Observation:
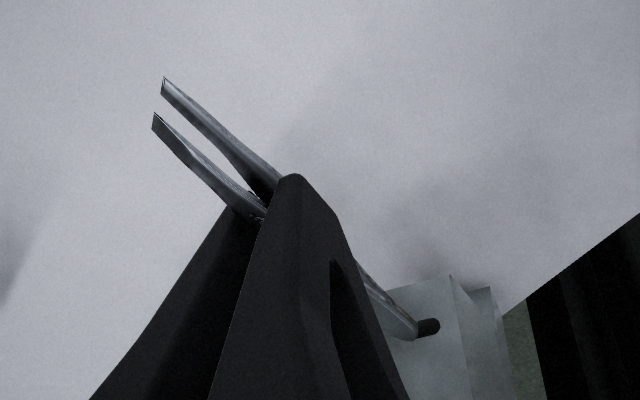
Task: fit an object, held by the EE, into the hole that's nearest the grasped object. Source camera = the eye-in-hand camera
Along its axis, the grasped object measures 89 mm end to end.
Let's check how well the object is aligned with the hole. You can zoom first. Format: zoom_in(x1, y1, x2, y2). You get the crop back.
zoom_in(340, 280, 460, 400)
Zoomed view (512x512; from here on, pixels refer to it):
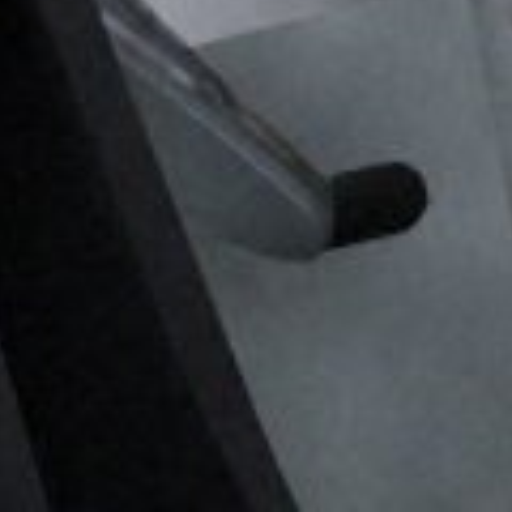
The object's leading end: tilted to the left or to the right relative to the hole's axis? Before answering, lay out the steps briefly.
Leading end at (305, 247)
10 mm back along its center line: (228, 176)
If it were straight, that would be at (241, 196)
The difference has a component of 12.3 px to the left
At about 19.29 px/mm, that's 12.3 / 19.29 = 0.6 mm
Its tail end leans asin(0.6 / 10) = 3° that way, so its leading end points to the right
Answer: Right
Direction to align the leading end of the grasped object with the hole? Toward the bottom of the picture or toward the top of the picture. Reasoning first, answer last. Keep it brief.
Leading end at (305, 247), hole at (350, 207)
Gap along the axis ≈ 1.0 mm
Pushed straight in, it lands at (312, 252)
Its miss has a component of 39.7 px toward the bottom of the picture
Scale that way ≈ 18.72 px/mm
Offset = 39.7 / 18.72 = 2.1 mm
Answer: Up
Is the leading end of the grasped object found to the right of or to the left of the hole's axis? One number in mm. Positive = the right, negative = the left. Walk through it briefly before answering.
Leading end at (305, 247), hole at (350, 207)
Gap along the axis ≈ 1.0 mm
Pushed straight in, it lands at (312, 252)
Its miss has a component of 40.9 px to the left
Scale that way ≈ 18.45 px/mm
Offset = 40.9 / 18.45 = 2.2 mm
Answer: -2.2
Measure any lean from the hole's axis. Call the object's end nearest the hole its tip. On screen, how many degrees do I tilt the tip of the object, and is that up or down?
7°, up
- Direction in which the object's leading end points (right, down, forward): [0.48, 0.50, 0.73]
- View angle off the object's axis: 31°
